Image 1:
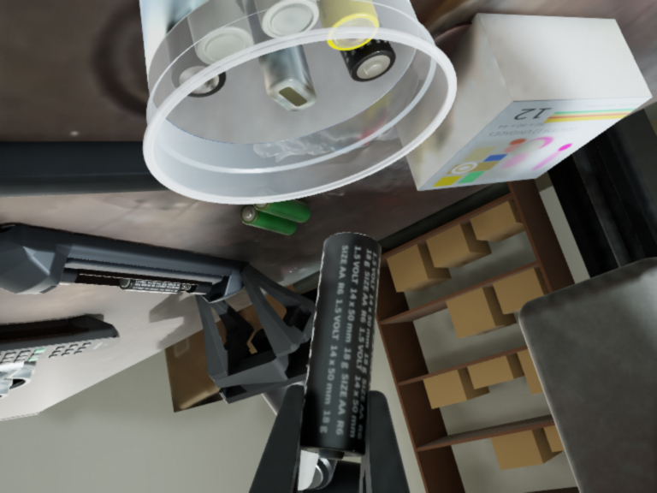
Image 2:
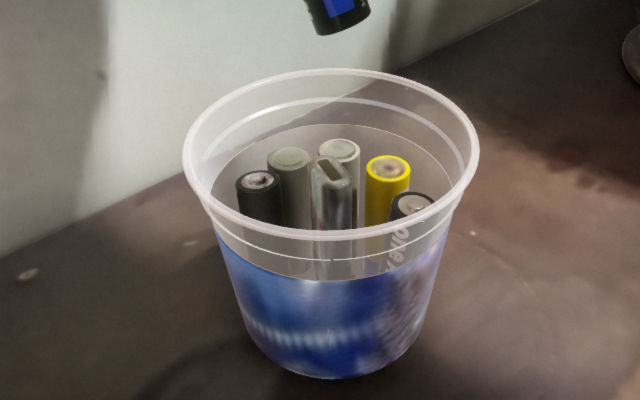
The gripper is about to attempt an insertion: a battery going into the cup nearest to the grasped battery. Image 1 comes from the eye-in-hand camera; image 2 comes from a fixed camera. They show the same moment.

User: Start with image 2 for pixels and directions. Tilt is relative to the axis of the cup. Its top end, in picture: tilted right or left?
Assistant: left
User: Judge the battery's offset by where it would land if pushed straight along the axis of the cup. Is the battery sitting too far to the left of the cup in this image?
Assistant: No
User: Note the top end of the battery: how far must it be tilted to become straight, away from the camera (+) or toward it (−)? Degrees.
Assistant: -10.4°
